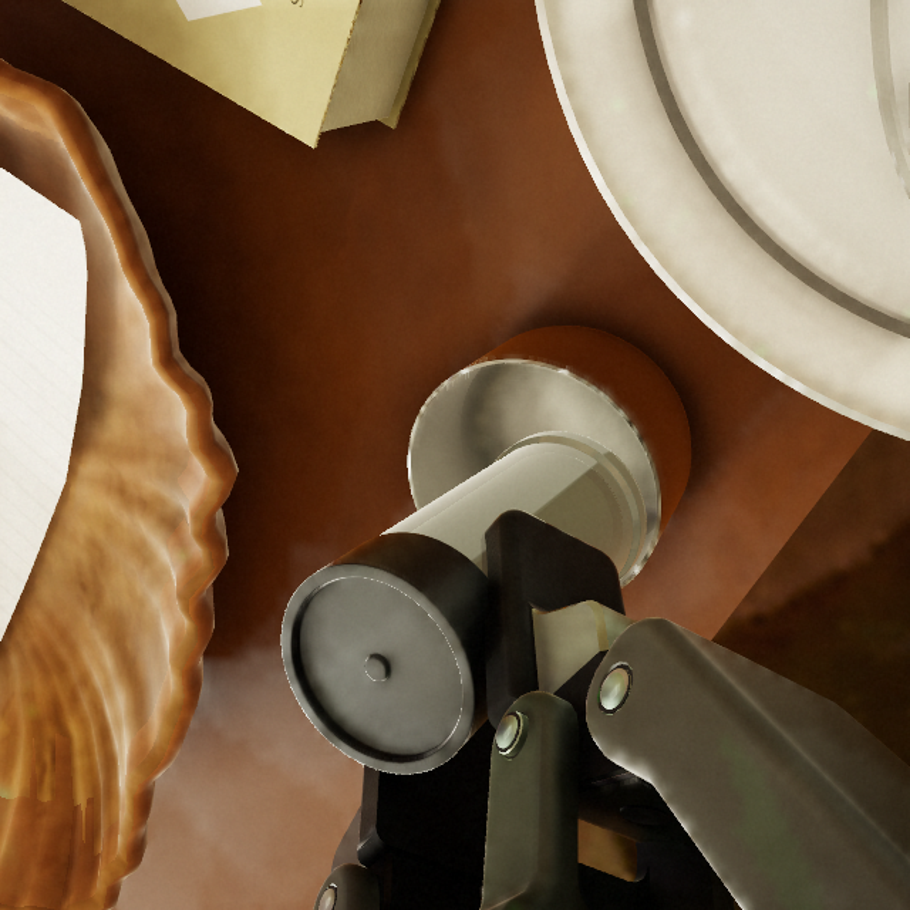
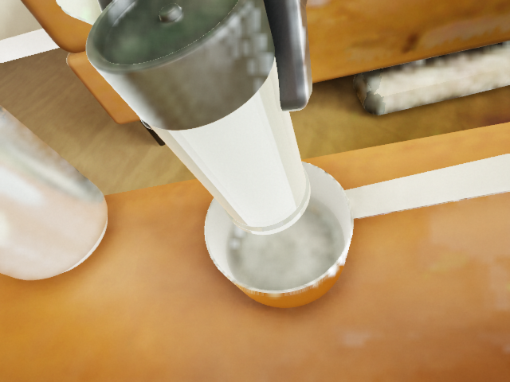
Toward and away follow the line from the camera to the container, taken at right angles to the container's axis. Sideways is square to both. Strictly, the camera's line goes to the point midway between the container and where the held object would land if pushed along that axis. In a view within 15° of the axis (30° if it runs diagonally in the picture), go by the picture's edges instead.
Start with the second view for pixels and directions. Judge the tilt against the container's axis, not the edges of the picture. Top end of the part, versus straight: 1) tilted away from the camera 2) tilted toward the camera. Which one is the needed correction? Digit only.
1
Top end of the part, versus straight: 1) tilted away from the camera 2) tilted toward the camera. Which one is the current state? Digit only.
2
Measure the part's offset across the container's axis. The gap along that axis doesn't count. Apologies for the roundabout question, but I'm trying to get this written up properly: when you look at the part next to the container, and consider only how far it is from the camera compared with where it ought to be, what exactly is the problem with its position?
It's too far from the camera
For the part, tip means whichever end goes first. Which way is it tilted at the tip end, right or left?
right
